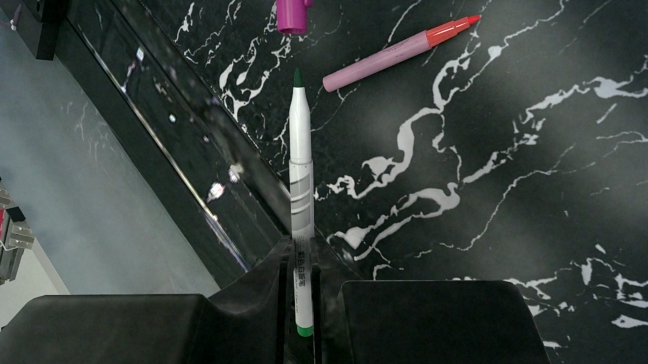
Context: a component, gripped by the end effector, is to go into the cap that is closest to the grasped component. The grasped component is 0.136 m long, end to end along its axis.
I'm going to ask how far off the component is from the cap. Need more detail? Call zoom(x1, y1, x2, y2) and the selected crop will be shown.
zoom(200, 0, 370, 170)
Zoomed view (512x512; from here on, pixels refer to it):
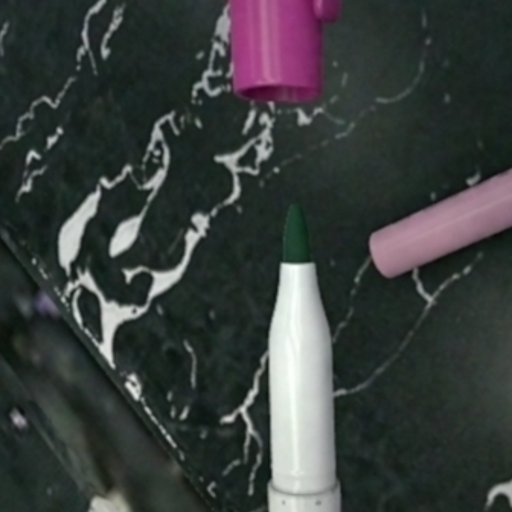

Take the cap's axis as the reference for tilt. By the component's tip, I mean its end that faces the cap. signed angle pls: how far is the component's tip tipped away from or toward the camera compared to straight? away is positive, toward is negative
-9°

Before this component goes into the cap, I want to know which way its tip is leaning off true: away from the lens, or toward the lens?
Toward the lens

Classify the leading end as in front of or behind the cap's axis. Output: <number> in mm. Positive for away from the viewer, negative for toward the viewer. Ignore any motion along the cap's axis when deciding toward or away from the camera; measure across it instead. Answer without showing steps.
-4.1
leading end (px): (296, 203)
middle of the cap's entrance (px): (278, 94)
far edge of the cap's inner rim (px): (279, 101)
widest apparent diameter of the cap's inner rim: 76 px
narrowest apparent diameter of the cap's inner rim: 15 px
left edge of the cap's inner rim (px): (240, 93)
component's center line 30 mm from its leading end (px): (303, 440)
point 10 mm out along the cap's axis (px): (281, 181)
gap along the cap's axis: 12.9 mm
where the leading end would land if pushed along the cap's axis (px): (292, 87)
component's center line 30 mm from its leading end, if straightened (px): (303, 448)
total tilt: 9°
